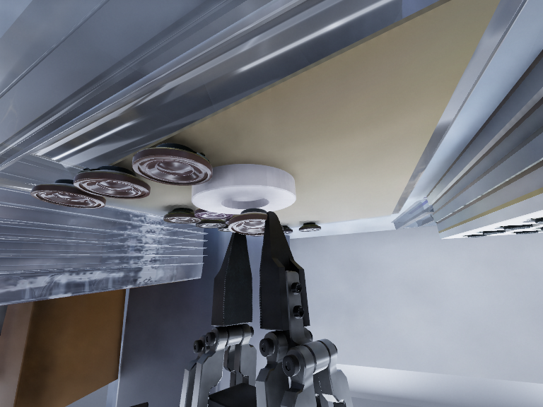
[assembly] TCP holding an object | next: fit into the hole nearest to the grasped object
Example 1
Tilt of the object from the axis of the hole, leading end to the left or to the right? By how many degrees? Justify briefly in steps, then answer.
Leading end at (254, 213)
10 mm back along its center line: (254, 227)
If it were straight, that would be at (254, 228)
The difference has a component of 0.4 px to the left
At about 1.57 px/mm, that's 0.4 / 1.57 = 0.3 mm
Its tail end leans asin(0.3 / 10) = 2° that way, so its leading end points to the right
Answer: 2° right

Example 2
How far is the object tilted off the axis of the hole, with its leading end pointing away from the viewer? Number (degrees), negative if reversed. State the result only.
9

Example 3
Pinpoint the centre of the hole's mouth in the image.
(245, 203)

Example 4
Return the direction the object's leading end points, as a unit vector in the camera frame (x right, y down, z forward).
[-0.04, -0.91, 0.42]

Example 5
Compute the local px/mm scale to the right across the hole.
1.5

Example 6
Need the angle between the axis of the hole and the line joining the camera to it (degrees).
75

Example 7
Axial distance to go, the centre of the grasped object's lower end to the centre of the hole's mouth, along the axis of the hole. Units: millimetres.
8.3 mm

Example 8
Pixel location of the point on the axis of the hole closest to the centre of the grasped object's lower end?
(245, 215)

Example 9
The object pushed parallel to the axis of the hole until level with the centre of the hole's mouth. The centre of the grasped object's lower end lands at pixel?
(253, 200)
